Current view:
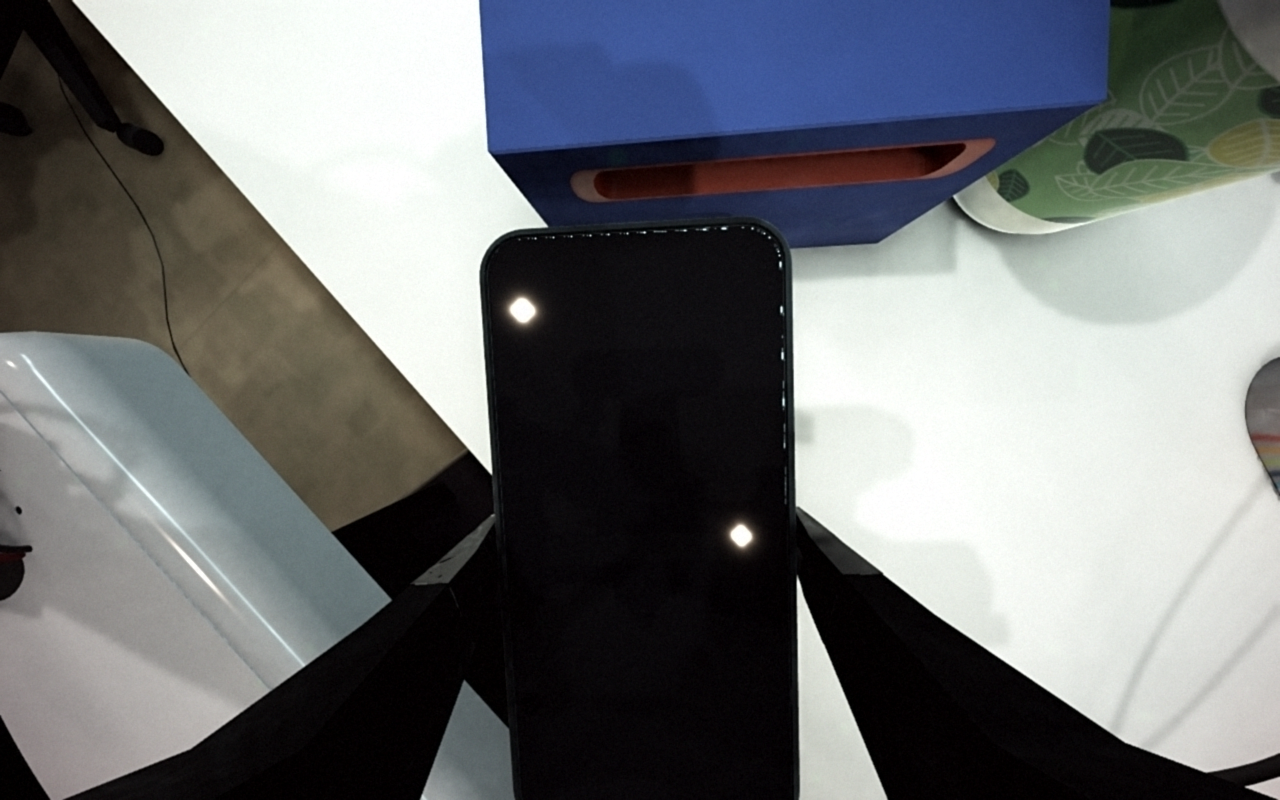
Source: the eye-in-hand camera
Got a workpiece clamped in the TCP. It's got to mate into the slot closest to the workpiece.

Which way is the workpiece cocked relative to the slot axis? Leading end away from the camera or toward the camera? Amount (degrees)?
0°

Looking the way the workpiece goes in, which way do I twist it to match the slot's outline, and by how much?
Counterclockwise, 2°

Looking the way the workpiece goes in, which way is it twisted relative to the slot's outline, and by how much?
Clockwise, 2°

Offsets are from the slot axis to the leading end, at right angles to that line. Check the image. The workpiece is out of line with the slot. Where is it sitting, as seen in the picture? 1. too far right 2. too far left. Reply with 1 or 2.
2

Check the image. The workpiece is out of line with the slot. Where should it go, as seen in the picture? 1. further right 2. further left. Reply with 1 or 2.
1

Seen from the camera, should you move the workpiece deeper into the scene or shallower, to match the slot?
Shallower

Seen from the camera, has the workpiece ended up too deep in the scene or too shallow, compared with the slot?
Too deep

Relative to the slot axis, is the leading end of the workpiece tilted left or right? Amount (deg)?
0°

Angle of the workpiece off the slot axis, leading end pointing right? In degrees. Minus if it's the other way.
0

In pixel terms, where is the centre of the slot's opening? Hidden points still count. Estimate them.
(767, 174)

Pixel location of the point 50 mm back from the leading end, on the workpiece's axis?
(639, 416)

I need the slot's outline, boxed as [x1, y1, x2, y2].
[596, 143, 959, 199]

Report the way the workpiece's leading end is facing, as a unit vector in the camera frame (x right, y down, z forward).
[-0.04, -1.00, -0.06]

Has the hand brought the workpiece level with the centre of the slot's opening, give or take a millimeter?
no

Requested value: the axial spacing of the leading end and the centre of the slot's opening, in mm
8 mm

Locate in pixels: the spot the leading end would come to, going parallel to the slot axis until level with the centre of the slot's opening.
(630, 195)

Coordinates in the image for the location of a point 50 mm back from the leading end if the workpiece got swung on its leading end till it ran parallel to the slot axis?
(638, 416)
